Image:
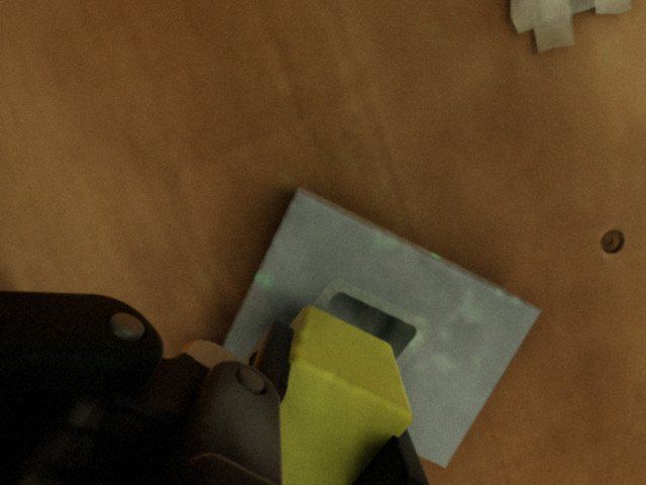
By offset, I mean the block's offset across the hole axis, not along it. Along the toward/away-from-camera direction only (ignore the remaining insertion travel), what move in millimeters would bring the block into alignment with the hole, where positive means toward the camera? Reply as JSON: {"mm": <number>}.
{"mm": -1}
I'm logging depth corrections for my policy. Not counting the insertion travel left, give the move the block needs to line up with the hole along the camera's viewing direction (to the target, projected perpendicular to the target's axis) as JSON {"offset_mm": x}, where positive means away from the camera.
{"offset_mm": 1}
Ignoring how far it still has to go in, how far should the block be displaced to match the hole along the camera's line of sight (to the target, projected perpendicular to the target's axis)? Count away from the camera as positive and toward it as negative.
+1 mm
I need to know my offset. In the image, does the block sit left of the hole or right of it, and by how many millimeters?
Left of it, 9 mm
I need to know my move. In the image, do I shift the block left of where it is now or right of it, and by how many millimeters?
Right of it, 9 mm
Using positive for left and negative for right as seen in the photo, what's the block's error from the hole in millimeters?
+9 mm
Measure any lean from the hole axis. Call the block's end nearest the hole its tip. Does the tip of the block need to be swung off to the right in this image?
No.
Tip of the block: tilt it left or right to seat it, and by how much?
Left by 3°
